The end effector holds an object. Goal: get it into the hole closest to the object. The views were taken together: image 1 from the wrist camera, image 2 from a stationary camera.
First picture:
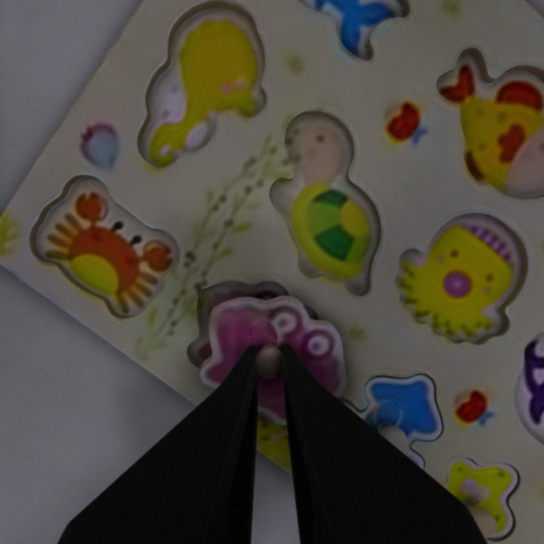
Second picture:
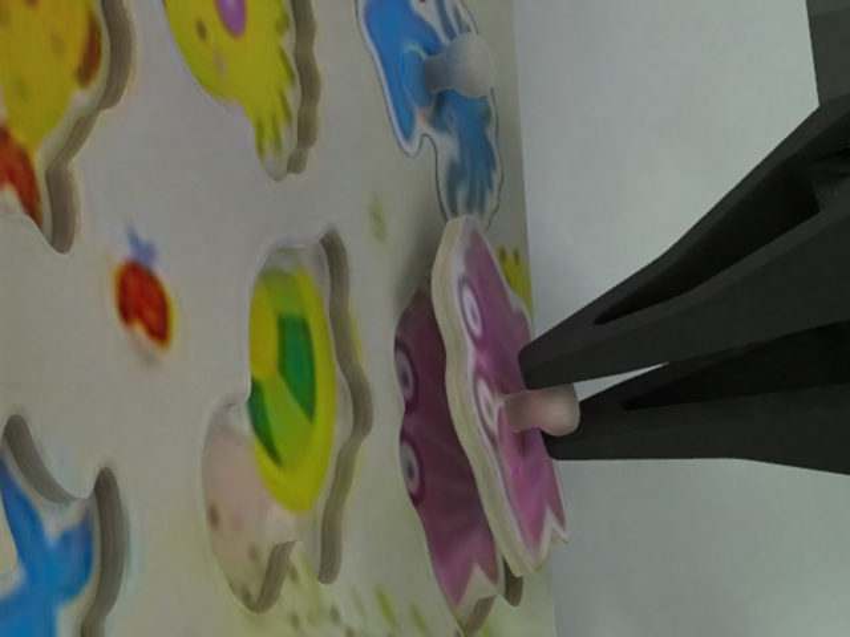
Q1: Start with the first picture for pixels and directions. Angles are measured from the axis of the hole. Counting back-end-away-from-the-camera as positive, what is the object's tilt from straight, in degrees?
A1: 5 degrees
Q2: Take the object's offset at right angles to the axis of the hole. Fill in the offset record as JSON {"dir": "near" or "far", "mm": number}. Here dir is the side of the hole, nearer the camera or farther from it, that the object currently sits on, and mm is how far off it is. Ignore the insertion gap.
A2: {"dir": "far", "mm": 4.3}
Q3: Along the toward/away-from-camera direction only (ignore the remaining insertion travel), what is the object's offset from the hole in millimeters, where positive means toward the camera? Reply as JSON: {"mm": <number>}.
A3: {"mm": -4.3}
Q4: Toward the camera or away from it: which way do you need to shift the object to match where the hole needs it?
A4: Toward
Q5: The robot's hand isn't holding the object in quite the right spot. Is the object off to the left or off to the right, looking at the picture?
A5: It's off to the right.
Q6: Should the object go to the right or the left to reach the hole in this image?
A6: The left
